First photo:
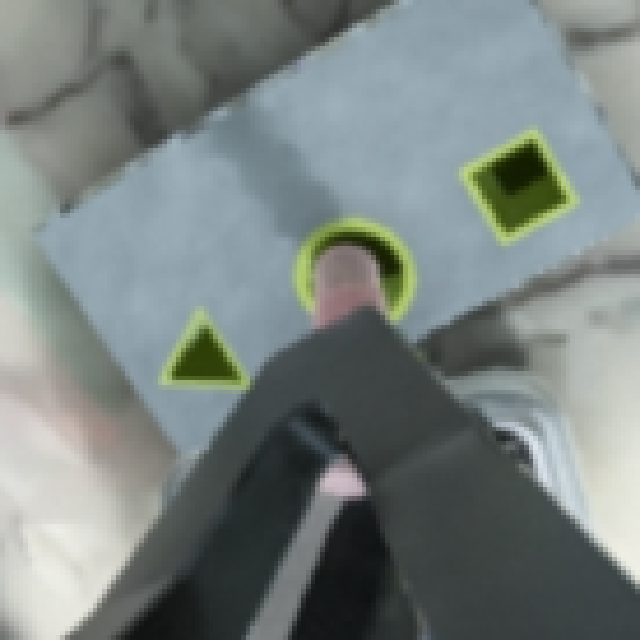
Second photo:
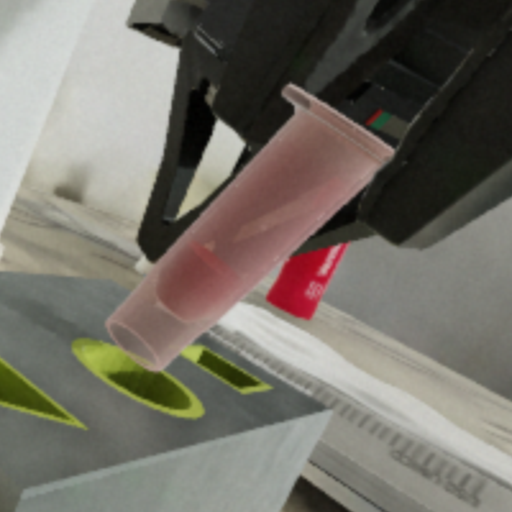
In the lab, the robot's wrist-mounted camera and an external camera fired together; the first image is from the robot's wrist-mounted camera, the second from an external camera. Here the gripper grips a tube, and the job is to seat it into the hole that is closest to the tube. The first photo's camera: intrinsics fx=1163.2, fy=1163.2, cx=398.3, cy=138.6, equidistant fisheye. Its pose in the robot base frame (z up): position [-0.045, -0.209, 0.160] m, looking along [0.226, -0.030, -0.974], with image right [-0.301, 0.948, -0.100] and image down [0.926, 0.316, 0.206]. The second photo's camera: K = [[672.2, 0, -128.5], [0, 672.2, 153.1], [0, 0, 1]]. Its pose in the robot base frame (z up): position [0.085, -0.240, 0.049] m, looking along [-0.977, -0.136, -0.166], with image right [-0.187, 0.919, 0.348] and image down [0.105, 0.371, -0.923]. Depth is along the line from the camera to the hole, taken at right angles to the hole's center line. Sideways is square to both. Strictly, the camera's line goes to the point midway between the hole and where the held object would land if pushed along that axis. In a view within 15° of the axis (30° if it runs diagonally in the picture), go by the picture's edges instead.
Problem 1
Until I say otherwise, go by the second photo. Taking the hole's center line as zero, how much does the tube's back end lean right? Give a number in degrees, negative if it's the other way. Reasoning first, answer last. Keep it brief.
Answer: Leading end at (133, 344)
30 mm back along its center line: (331, 146)
If it were straight, that would be at (246, 104)
The difference has a component of 94.6 px right
At about 10.85 px/mm, that's 94.6 / 10.85 = 8.7 mm
Its back end leans asin(8.7 / 30) = 17° that way, so its leading end points left
Answer: 17

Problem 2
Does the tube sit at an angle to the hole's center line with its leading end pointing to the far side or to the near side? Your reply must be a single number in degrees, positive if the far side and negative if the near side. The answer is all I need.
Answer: 5

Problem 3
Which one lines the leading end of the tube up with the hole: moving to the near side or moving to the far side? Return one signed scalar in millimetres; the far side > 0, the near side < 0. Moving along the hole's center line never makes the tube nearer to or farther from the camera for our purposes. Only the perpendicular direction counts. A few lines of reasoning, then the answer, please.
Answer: The second photo: leading end at (133, 344), hole at (135, 375)
The first photo: leading end at (345, 271), hole at (354, 278)
Let g be the gap along the axis, d the offset away from the second photo's camera, and s the offset to the right in the second photo
s ≈ -1.6 mm
In the second photo it looks 3.0 mm out along the axis: 0.95 g + 0.3 d = 3.0
In the first photo it looks -0.3 mm out along the axis: 0.35 g - 0.91 d + 0.22 s = -0.3
Solving: g = 2.8 mm, d = 1.0 mm
Answer: -1.0

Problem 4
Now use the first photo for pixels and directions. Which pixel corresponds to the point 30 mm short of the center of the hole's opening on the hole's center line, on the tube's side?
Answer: (314, 372)

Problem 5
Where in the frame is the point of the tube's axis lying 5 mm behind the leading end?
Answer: (348, 293)

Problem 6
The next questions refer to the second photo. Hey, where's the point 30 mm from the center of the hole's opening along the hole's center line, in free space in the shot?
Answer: (250, 133)

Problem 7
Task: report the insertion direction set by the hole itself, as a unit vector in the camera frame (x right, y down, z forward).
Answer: [-0.35, 0.92, 0.17]

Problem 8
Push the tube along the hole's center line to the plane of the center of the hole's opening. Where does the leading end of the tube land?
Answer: (123, 365)

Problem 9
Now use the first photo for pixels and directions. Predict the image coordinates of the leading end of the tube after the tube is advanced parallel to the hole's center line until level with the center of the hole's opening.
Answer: (349, 264)

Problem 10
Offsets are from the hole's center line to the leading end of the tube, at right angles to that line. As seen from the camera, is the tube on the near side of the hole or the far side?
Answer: near

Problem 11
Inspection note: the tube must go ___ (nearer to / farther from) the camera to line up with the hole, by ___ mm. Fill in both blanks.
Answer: Farther from, 1.3 mm
